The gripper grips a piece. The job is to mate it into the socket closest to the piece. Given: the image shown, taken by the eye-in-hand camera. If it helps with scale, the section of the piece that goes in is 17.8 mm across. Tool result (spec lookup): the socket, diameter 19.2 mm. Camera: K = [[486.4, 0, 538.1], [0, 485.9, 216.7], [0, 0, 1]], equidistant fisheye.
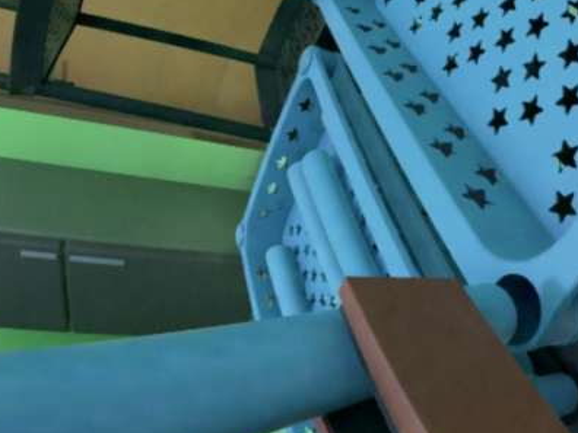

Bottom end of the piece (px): (492, 314)
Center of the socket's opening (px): (512, 310)
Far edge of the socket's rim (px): (487, 311)
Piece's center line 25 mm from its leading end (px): (425, 333)
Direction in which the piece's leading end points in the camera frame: [0.54, -0.03, 0.84]
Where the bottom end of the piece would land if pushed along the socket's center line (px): (502, 313)
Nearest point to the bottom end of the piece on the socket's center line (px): (503, 310)
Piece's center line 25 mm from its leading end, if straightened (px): (415, 318)

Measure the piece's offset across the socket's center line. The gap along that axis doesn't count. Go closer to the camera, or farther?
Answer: Closer.

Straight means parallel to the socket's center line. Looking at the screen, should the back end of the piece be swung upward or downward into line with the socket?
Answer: upward

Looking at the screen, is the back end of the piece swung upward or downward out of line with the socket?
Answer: downward

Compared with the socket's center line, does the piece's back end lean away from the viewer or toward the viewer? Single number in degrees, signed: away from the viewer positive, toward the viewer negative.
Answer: -6
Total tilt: 11 degrees
